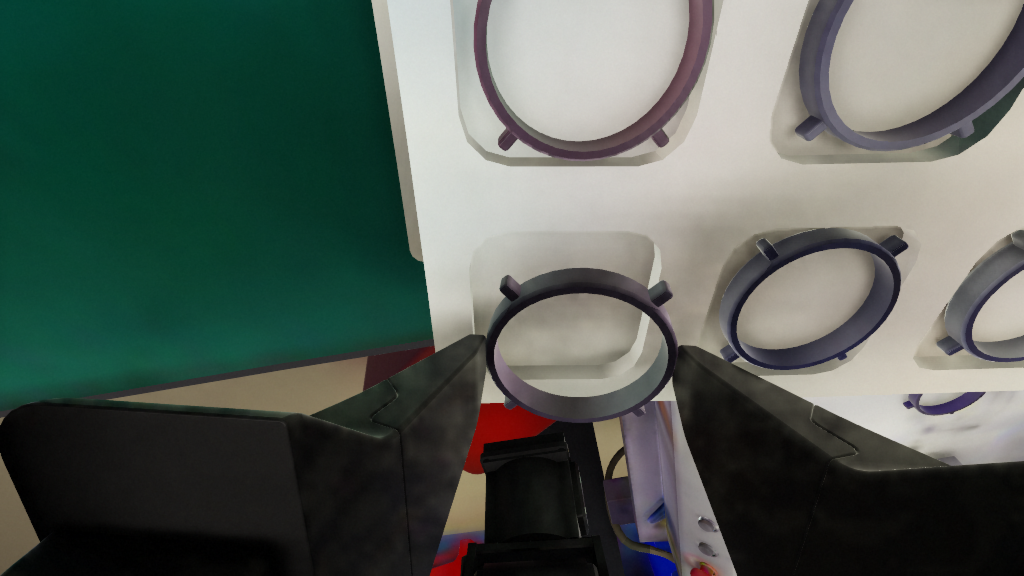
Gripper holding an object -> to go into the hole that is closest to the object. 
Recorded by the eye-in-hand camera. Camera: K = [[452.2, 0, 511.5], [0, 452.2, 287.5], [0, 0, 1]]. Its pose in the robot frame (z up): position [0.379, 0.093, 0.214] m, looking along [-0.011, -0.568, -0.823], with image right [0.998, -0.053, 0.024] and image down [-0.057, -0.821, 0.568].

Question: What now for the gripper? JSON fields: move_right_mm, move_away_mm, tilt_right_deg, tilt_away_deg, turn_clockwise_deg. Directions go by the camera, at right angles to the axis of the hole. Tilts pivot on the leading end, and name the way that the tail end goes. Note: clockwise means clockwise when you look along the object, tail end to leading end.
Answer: {"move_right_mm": -2.7, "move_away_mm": 0.2, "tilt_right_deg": 6, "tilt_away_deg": 1, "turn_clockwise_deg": 0}
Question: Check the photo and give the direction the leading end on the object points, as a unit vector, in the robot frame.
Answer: [0.11, 0.01, -0.99]
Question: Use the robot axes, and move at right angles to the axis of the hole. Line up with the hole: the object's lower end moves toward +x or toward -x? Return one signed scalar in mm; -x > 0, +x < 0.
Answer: 2.6
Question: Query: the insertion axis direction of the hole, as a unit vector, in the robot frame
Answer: [0.00, 0.00, -1.00]
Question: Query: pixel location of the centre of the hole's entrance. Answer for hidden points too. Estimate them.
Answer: (562, 312)
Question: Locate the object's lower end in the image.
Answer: (578, 341)
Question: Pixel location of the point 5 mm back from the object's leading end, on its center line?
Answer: (578, 355)
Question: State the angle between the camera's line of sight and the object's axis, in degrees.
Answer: 42
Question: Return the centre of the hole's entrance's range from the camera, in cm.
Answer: 12.8 cm
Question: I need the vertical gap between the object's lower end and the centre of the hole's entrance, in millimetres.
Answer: 13.2
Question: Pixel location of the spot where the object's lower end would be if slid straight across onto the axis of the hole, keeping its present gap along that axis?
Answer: (567, 344)
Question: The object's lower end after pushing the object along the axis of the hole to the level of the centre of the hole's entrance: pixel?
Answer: (571, 310)
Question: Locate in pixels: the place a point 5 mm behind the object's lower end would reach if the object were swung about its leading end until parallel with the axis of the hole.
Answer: (580, 355)
